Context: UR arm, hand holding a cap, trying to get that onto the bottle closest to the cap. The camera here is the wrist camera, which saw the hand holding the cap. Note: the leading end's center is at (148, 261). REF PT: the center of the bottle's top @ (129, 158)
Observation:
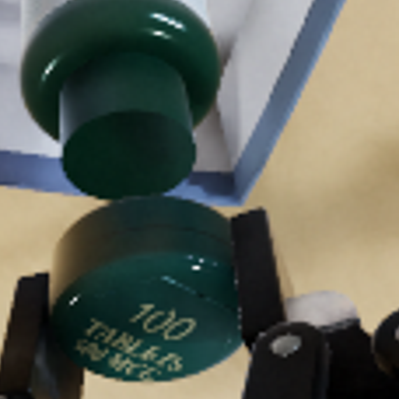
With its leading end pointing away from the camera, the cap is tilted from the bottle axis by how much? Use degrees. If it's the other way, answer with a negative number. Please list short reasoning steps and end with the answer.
If it were straight, the cap would be seen about 54° from end-on
It's seen about 48° from end-on
Its tail end leans 54 - 48 = 6° toward the camera, so its leading end points away from the camera
Answer: 6

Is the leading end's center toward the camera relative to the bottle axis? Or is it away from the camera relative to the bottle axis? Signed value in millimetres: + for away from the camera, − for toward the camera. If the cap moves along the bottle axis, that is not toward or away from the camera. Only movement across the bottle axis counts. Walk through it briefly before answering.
Leading end at (148, 261), bottle at (129, 158)
Gap along the axis ≈ 30.3 mm
Pushed straight on, it lands at (136, 155)
Its miss has a component of 2.6 px toward the camera
Scale that way ≈ 2.98 px/mm
Offset = 2.6 / 2.98 = 0.9 mm
Answer: -0.9

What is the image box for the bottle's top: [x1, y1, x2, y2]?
[60, 110, 196, 202]

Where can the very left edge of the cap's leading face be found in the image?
(51, 270)

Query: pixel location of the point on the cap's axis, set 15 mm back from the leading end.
(154, 318)
